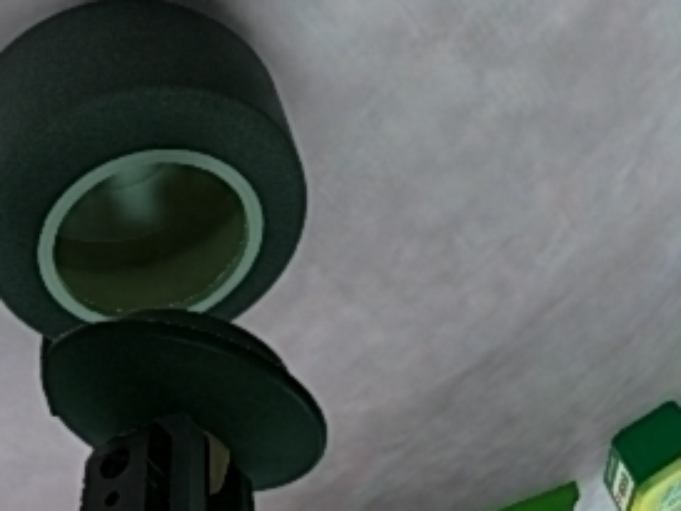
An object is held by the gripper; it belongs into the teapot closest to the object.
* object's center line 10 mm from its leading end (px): (182, 410)
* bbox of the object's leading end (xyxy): [101, 307, 292, 425]
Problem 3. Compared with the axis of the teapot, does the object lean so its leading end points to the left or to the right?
right
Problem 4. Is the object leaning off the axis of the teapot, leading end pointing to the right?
yes
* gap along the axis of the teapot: 42 mm
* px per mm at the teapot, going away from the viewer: 3.0
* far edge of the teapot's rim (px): (175, 314)
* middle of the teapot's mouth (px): (153, 247)
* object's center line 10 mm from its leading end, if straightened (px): (206, 407)
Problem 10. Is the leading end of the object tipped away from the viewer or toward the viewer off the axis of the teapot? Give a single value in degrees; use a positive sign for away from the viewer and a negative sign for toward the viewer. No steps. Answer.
-1
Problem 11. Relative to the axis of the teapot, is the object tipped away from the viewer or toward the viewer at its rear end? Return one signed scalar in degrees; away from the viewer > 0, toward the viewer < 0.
1
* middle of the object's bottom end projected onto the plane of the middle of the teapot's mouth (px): (153, 248)
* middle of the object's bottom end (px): (194, 371)
